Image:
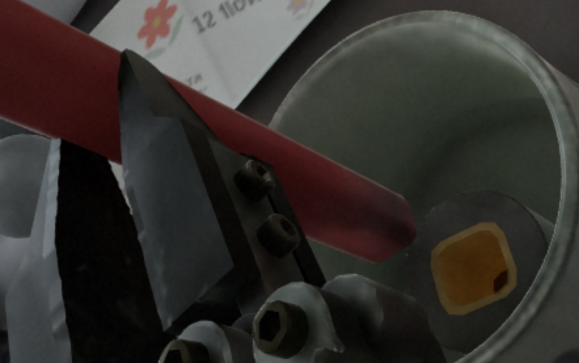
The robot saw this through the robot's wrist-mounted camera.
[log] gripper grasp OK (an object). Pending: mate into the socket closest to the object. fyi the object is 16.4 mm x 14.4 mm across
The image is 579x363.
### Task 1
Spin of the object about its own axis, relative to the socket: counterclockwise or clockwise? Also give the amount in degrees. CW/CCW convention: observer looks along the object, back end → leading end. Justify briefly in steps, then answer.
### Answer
Across its leading end, its midline runs from (363, 244) to (412, 213)
Matched to the socket, that would run from (362, 242) to (412, 216)
So it's rolled about 5° counterclockwise
Answer: counterclockwise, 5 degrees

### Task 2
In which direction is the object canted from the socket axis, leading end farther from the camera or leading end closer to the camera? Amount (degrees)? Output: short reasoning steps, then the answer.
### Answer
If it were straight, the object would be seen about 37° from end-on
It's seen about 38° from end-on
Its back end leans 38 - 37 = 1° farther from the camera, so its leading end points closer to the camera
Answer: closer, 1 degree

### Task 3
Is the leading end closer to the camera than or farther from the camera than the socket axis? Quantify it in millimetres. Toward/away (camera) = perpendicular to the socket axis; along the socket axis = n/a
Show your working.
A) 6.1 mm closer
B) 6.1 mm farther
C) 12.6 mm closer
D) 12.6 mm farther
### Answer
Leading end at (387, 229), socket at (471, 267)
Gap along the axis ≈ 24.6 mm
Pushed straight in, it lands at (435, 251)
Its miss has a component of 40.3 px farther from the camera
Scale that way ≈ 3.2 px/mm
Offset = 40.3 / 3.2 = 12.6 mm
Answer: D
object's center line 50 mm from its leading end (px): (254, 169)
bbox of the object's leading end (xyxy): [359, 196, 416, 263]
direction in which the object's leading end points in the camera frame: [0.62, 0.41, 0.67]
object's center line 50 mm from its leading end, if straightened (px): (259, 169)
